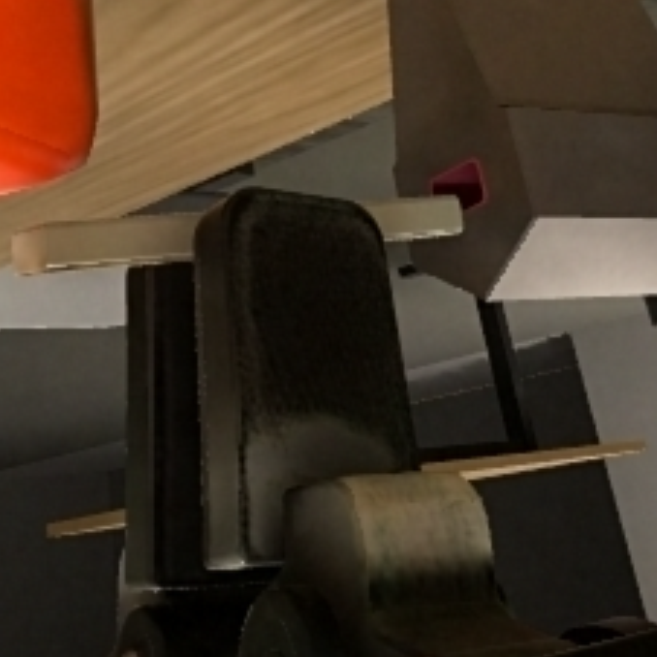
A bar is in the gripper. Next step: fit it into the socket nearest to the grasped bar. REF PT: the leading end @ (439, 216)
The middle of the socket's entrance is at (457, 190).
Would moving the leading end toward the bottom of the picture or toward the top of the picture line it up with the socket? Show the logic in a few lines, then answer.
Leading end at (439, 216), socket at (457, 190)
Gap along the axis ≈ 3.3 mm
Pushed straight in, it lands at (457, 216)
Its miss has a component of 26.0 px toward the bottom of the picture
Scale that way ≈ 7.52 px/mm
Offset = 26.0 / 7.52 = 3.5 mm
Answer: up
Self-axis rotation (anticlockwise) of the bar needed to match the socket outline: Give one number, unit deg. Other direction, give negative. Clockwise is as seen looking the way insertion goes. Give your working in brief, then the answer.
Across its leading end, its midline runs from (436, 197) to (441, 235)
Matched to the socket, that would run from (434, 198) to (444, 234)
So it's rolled about 11° clockwise
Answer: 11
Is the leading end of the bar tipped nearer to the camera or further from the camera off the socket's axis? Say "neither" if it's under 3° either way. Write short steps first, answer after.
Leading end at (439, 216)
50 mm back along its center line: (106, 243)
If it were straight, that would be at (93, 212)
The difference has a component of 12.2 px nearer to the camera
At about 3.63 px/mm, that's 12.2 / 3.63 = 3.4 mm
Its tail end leans asin(3.4 / 50) = 4° that way, so its leading end points further from the camera
Answer: further
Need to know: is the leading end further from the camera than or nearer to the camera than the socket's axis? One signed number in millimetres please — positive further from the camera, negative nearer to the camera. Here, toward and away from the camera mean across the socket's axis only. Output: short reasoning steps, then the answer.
Leading end at (439, 216), socket at (457, 190)
Gap along the axis ≈ 3.3 mm
Pushed straight in, it lands at (457, 216)
Its miss has a component of 0.0 px nearer to the camera
Scale that way ≈ 4.96 px/mm
Offset = 0.0 / 4.96 = 0.0 mm
Answer: 0.0
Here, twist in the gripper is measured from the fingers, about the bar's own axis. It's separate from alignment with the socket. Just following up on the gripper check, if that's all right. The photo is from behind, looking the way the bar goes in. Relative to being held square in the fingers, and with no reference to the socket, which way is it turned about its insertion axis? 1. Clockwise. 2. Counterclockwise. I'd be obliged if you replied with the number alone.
1
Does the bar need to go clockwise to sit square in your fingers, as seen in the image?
No
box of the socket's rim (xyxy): [430, 159, 485, 221]
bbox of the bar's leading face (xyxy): [413, 194, 466, 238]
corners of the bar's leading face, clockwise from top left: (413, 201), (460, 194), (466, 232), (418, 238)
